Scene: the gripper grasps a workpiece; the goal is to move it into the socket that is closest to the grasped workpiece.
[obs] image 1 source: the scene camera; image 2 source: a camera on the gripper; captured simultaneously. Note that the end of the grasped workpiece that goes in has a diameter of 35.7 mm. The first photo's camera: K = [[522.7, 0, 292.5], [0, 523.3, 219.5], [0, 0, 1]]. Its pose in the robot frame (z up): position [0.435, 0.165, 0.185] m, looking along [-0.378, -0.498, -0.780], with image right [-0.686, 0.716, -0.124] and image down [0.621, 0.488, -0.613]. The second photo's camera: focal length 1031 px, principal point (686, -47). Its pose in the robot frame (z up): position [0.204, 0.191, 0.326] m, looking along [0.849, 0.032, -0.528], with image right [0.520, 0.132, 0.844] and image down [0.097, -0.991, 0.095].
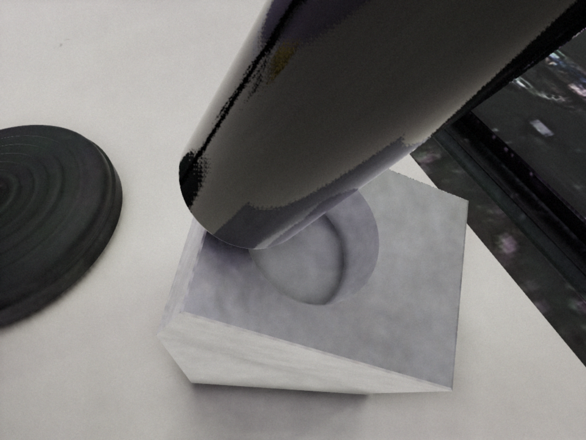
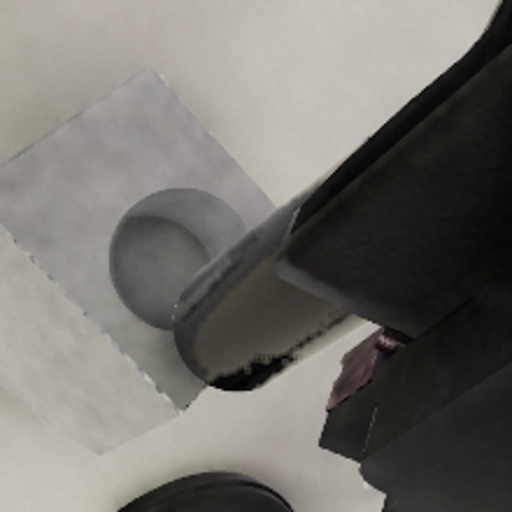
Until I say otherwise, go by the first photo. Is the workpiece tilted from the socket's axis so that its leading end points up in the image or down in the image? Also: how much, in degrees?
down, 1°
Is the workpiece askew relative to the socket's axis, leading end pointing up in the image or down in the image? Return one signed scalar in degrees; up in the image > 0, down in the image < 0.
-1
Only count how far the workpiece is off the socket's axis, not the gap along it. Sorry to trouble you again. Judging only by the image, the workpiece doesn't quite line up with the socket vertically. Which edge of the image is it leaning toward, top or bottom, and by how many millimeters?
Top, 9.2 mm
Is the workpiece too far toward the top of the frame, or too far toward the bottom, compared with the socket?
Too far toward the top
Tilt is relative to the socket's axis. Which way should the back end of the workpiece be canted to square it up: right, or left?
It should be canted left.
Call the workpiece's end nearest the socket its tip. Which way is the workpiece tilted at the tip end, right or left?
Left
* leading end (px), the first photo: (246, 184)
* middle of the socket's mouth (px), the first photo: (314, 232)
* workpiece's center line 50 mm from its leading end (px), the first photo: (343, 75)
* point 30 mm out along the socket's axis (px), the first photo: (367, 193)
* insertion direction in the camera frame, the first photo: [-0.35, 0.31, 0.89]
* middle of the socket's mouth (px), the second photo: (185, 257)
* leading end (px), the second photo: (238, 324)
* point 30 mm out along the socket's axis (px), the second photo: (241, 220)
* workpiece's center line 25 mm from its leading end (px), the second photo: (281, 294)
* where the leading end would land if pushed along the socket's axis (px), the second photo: (230, 329)
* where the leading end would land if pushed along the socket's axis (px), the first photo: (241, 190)
